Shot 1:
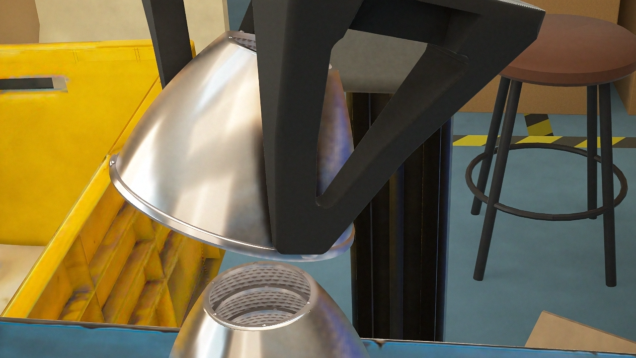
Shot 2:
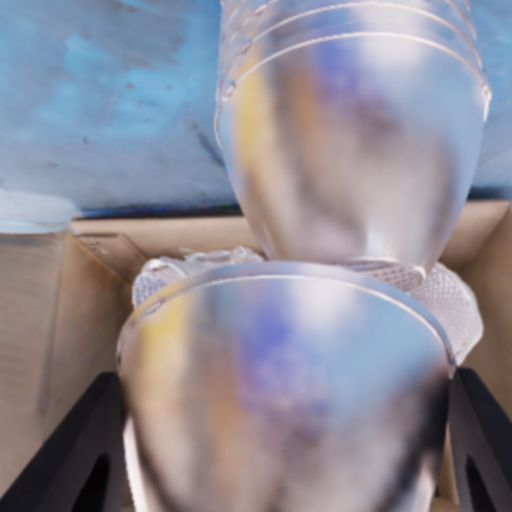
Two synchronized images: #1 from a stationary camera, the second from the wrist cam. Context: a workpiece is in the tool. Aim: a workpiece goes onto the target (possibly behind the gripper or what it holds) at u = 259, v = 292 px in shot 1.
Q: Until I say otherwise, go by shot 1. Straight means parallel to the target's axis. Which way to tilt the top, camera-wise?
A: Toward the camera.
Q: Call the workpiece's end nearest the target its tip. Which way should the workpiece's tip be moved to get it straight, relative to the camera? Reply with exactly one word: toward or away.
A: away
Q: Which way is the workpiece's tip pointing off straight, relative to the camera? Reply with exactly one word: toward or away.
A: toward
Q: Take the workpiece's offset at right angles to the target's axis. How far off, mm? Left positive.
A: 4.6 mm
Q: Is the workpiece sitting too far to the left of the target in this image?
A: Yes
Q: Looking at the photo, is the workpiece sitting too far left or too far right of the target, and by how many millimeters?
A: Too far left, 4.6 mm
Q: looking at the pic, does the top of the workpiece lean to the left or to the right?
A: right
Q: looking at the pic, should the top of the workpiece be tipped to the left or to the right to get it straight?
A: left
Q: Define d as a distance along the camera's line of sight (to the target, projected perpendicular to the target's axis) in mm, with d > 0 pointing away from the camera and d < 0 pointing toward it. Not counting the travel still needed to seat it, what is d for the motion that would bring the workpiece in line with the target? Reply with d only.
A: -16.6
